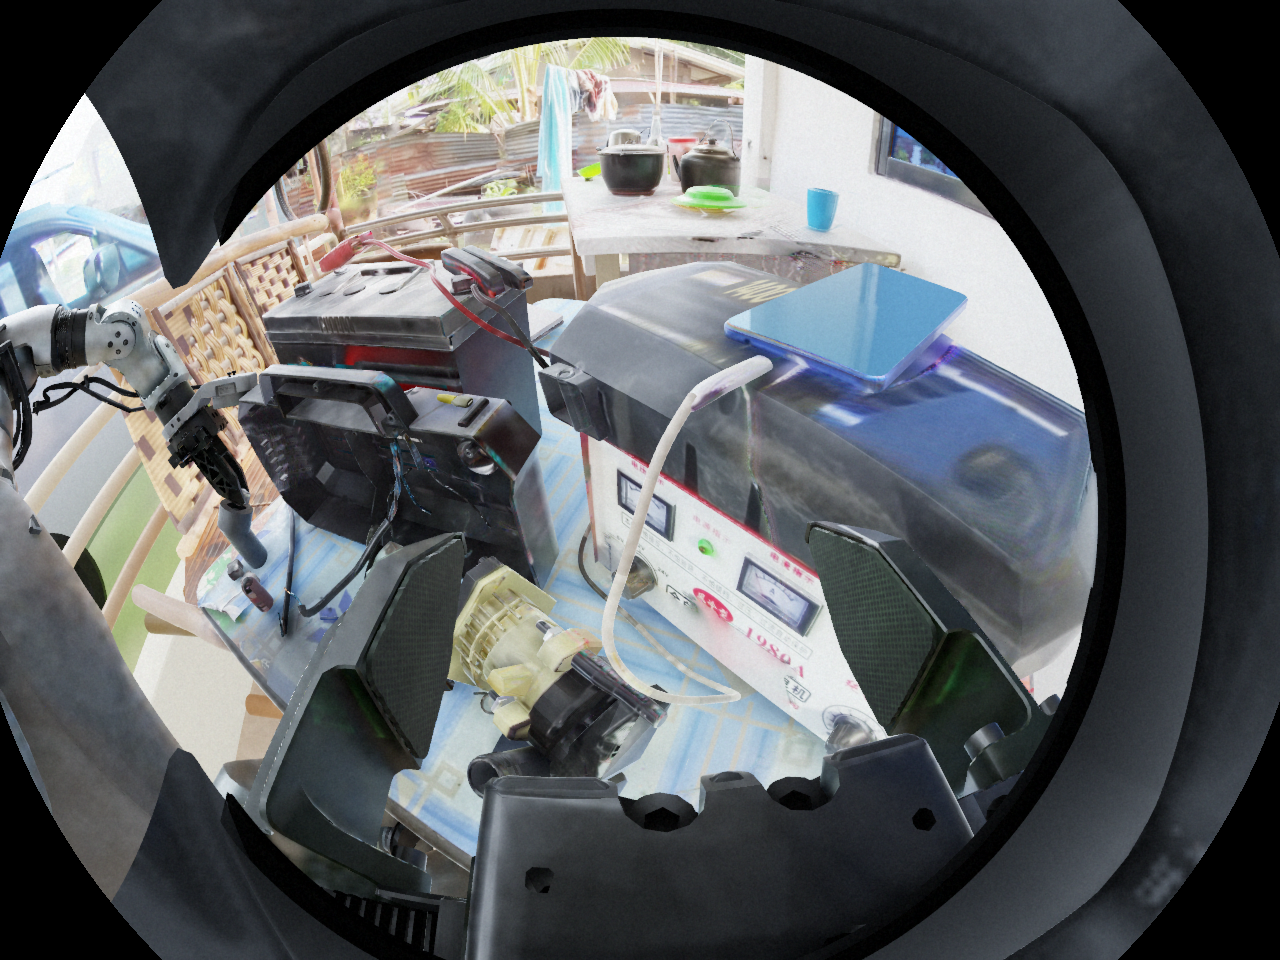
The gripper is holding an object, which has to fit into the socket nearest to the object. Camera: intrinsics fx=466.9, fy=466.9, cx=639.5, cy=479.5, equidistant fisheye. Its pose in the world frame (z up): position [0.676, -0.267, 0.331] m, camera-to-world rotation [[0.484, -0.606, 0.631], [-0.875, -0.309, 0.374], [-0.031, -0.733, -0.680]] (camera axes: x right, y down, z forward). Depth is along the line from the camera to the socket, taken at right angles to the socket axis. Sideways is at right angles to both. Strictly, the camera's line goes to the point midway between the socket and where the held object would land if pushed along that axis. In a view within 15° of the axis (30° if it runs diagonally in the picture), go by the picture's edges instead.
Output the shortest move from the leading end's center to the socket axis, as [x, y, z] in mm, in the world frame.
[-2.0, -0.9, 1.8]

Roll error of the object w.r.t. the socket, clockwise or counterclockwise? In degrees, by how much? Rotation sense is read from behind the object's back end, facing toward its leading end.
Hard to tell from this view: somewhere between 25 degrees clockwise and 4 degrees counterclockwise. I'd look again from closer, or from another side.

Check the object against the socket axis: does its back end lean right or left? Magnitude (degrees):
4 degrees right

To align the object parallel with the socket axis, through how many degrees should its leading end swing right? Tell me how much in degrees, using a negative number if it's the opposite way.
+4

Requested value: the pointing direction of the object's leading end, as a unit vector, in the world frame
[-0.73, 0.11, -0.67]

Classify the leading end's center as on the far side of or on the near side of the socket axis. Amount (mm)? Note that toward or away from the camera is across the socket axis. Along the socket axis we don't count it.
Unclear from this view: somewhere between 6.0 mm to the near side and 5.0 mm to the far side. A closer look or another angle would help.

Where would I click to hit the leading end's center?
(239, 501)

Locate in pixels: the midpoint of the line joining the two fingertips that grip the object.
(246, 501)

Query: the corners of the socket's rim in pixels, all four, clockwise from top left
(225, 503), (236, 501), (247, 508), (236, 511)

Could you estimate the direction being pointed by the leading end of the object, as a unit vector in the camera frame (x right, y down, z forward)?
[-0.43, 0.90, 0.04]

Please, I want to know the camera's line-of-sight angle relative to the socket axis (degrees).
67

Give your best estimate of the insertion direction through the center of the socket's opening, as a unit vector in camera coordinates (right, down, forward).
[-0.38, 0.92, 0.08]

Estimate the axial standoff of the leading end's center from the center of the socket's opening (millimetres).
4.7

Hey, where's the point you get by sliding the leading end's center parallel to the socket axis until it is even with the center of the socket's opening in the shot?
(238, 505)
